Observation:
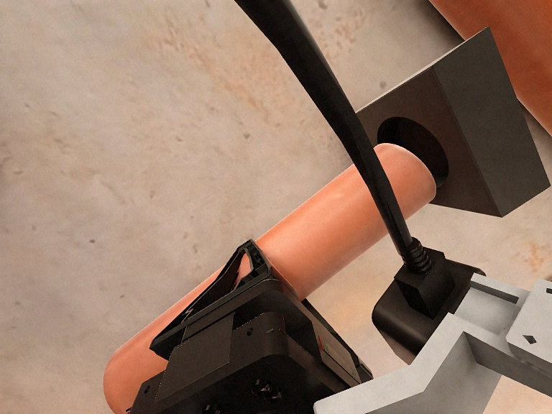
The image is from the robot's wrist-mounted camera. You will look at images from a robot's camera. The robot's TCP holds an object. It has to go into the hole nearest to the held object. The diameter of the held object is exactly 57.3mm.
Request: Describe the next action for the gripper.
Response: Swing the object's back end 4° up in the image, pivoting on its leading end. Shift the object 9 mm up in the image and 10 mm towards the camera. Then push it straight in.
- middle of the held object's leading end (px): (400, 173)
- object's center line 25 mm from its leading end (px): (375, 193)

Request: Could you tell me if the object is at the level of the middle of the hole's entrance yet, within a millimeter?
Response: no
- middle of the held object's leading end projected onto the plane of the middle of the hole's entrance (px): (408, 168)
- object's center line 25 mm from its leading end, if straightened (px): (373, 191)
